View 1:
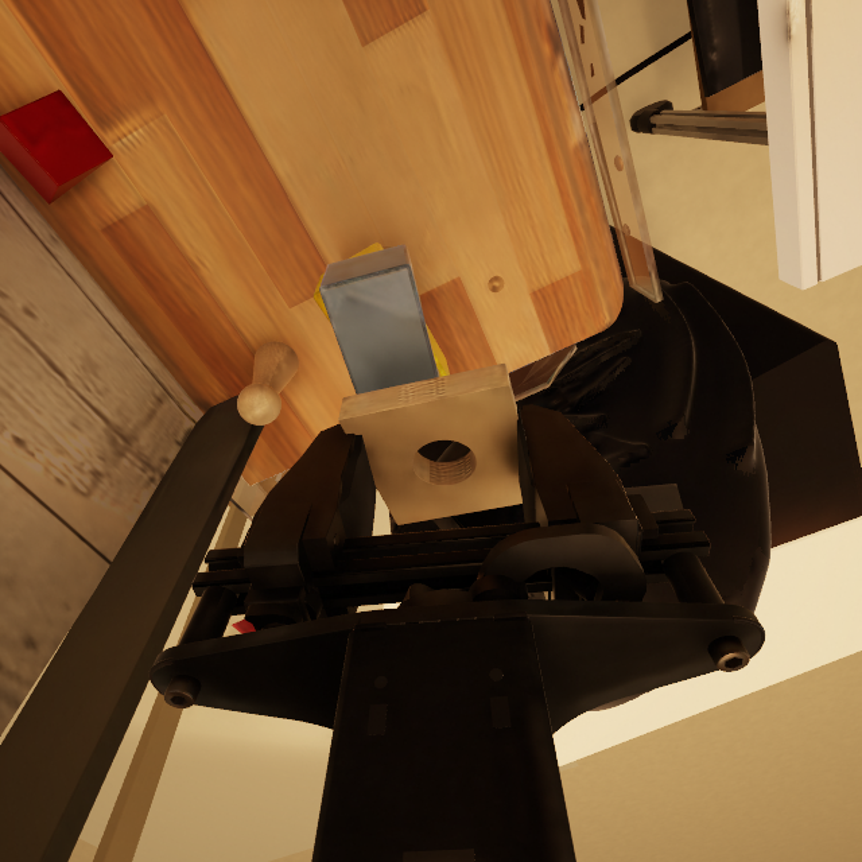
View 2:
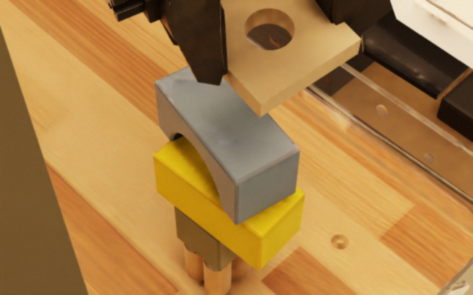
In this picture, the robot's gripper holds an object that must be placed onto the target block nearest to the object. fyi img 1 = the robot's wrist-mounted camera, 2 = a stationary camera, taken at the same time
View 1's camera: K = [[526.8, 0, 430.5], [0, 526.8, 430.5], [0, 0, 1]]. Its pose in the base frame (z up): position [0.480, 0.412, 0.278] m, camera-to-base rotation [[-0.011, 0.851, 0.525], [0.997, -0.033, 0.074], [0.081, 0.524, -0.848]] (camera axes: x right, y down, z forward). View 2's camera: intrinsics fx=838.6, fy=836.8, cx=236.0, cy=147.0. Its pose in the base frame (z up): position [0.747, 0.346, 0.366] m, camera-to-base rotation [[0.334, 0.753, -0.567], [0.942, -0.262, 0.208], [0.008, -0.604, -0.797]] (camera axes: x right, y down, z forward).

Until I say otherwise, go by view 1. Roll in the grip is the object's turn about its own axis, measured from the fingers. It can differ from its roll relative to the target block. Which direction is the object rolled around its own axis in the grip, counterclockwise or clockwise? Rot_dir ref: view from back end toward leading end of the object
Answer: counterclockwise
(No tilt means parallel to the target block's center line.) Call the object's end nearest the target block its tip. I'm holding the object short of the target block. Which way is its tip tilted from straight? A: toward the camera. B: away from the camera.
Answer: A
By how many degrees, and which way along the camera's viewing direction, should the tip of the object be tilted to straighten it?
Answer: 9° away from the camera
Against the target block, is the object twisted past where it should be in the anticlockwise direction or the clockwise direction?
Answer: anticlockwise
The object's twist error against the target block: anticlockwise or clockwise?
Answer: The twist error is anticlockwise.
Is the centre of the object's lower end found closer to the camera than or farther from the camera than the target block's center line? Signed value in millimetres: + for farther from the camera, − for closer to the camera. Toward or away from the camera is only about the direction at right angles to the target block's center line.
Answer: 7.2
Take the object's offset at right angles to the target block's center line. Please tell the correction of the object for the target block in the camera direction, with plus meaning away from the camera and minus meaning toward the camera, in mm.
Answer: -7.2 mm
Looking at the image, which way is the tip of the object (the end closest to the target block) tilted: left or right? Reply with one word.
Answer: right
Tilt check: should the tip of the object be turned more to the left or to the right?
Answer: left
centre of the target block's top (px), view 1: (390, 363)
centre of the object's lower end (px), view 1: (445, 439)
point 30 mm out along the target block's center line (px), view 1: (391, 407)
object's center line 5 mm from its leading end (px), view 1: (445, 452)
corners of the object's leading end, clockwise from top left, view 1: (342, 397), (504, 357), (534, 476), (399, 504)
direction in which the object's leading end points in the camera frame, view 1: [0.00, -0.66, 0.75]
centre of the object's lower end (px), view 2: (269, 43)
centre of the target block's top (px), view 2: (224, 113)
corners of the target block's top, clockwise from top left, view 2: (152, 80), (215, 50), (302, 149), (235, 185)
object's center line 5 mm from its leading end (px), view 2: (269, 35)
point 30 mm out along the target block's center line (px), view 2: (224, 60)
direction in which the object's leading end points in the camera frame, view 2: [0.01, 0.44, 0.90]
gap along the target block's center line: 39.3 mm
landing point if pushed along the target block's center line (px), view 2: (265, 115)
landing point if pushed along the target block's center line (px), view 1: (433, 378)
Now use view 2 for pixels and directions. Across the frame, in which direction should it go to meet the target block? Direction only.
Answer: left
